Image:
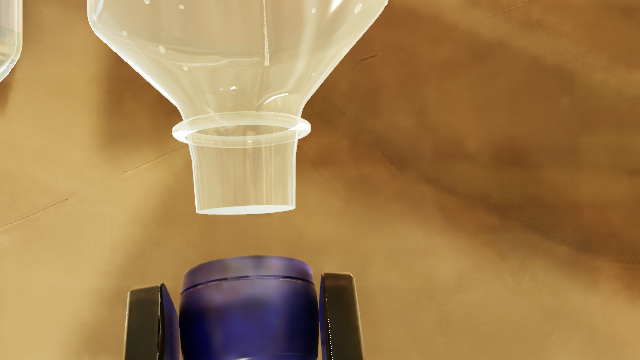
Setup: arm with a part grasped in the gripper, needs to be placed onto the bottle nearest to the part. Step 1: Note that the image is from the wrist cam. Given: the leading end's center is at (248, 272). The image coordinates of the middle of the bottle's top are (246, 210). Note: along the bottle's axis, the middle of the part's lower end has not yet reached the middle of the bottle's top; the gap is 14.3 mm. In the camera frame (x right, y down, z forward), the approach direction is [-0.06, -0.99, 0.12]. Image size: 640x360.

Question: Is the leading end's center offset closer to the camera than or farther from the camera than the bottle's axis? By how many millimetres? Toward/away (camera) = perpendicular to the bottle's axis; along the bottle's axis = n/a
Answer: Can't tell exactly from this view: somewhere between 9.0 mm closer and 4.0 mm farther. I'd look again from closer, or from another side.

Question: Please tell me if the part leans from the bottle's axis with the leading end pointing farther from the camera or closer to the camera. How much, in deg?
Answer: 16 deg farther

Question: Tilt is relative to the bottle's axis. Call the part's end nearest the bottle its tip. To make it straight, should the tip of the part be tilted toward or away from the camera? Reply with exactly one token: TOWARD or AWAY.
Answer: TOWARD
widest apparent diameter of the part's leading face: 131 px
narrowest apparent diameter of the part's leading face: 33 px
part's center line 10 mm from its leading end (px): (249, 316)
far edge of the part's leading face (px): (248, 288)
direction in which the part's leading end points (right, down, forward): [-0.09, -0.92, 0.39]
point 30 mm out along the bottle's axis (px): (252, 343)
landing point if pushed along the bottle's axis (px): (245, 211)
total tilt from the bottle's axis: 16 deg
